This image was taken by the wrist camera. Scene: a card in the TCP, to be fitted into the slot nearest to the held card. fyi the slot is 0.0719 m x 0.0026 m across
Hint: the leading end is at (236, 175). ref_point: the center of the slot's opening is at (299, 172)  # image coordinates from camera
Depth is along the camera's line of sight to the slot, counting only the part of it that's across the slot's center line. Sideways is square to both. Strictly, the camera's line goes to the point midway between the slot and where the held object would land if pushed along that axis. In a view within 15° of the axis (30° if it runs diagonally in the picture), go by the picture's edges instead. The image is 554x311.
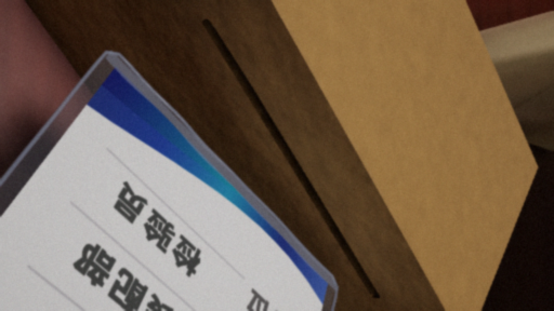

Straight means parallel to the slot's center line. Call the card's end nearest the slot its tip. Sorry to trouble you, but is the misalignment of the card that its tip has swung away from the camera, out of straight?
Yes

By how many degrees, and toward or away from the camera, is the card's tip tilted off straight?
9 degrees, away from the camera.

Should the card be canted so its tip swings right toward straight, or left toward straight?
Right

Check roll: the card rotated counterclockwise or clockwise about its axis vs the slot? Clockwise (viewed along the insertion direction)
Counterclockwise

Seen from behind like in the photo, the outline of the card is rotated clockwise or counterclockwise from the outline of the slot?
counterclockwise

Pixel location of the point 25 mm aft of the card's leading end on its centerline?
(195, 271)

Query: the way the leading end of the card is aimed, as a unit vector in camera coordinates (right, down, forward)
[0.24, -0.64, 0.73]

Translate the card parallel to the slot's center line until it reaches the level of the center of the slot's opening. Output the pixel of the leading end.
(255, 153)
